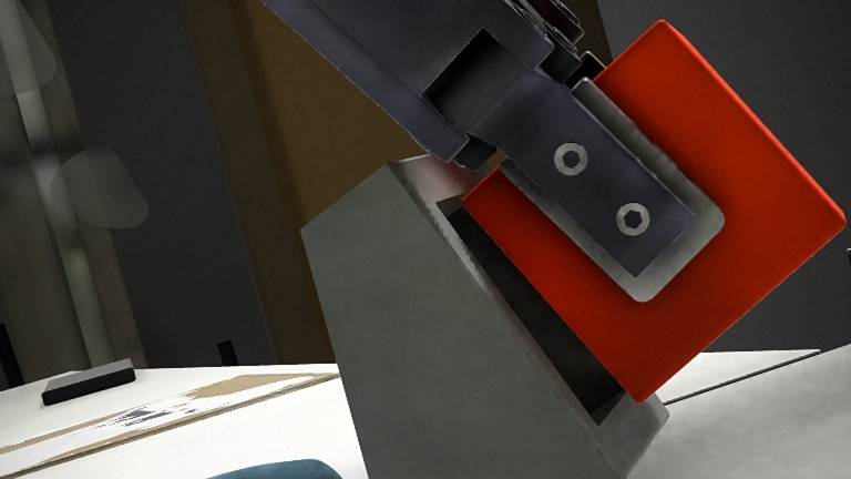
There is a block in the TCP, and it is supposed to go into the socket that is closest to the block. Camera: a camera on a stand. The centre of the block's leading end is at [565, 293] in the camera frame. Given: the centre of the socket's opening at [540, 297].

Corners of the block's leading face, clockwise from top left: [458, 201], [501, 195], [660, 376], [638, 406]
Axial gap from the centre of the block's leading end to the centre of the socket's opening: 4.3 mm
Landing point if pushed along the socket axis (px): [547, 306]
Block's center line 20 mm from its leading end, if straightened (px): [648, 233]
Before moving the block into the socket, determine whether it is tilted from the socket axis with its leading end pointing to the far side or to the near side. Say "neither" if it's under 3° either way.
Near side
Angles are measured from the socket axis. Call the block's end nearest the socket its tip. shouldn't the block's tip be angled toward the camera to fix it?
no
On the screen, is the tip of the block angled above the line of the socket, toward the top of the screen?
No
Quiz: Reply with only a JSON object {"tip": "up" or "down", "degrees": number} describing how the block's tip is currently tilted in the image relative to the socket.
{"tip": "down", "degrees": 5}
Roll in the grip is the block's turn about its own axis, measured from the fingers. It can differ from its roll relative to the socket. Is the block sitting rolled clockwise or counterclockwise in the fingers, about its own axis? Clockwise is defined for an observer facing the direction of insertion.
Clockwise
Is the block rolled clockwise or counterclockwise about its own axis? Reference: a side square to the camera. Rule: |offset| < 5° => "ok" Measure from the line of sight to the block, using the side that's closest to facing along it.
ok
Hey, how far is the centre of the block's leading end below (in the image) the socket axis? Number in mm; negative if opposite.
+2.2
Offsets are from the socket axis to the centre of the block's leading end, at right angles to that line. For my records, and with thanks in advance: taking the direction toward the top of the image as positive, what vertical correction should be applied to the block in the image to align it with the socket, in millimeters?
+2.2 mm
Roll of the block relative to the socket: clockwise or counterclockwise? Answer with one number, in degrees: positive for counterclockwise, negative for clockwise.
-1
